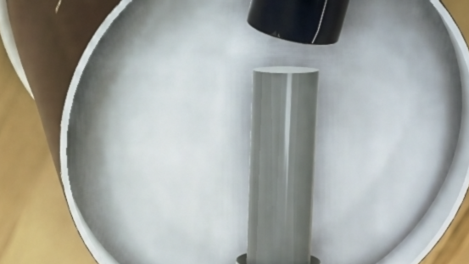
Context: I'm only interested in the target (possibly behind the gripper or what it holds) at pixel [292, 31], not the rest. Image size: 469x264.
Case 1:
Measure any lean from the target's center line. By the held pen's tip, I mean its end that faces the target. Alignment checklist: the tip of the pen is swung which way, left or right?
left
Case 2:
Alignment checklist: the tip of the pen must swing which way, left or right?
right
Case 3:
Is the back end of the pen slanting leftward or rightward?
It slants rightward.
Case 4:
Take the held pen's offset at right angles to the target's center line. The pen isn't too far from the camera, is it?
Yes, it is.
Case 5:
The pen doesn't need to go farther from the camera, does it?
No, it doesn't.
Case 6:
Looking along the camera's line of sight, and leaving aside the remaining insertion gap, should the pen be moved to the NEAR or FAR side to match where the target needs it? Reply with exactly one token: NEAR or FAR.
NEAR
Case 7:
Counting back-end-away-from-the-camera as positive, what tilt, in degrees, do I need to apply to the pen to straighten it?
8 degrees
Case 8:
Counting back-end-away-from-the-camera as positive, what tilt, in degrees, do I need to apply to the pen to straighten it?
8 degrees
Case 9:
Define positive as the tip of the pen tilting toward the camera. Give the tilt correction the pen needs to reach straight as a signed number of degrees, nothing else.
8
